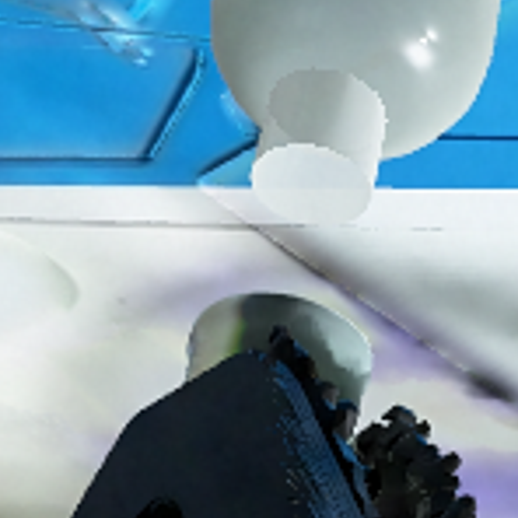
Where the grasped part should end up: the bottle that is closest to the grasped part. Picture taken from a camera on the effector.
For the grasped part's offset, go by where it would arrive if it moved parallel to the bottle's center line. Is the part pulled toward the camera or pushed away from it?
pulled
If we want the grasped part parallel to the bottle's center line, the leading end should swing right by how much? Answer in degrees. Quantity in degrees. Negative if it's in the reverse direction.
0
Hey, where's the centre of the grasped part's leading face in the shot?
(281, 349)
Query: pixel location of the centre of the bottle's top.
(311, 186)
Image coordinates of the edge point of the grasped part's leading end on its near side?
(293, 294)
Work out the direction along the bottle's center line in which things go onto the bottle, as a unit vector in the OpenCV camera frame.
[0.12, -0.80, 0.59]
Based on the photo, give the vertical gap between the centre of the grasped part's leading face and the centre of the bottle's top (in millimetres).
21.9 mm
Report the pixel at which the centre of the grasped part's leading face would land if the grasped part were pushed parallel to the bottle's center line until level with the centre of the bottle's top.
(324, 147)
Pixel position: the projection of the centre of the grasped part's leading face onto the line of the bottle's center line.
(268, 386)
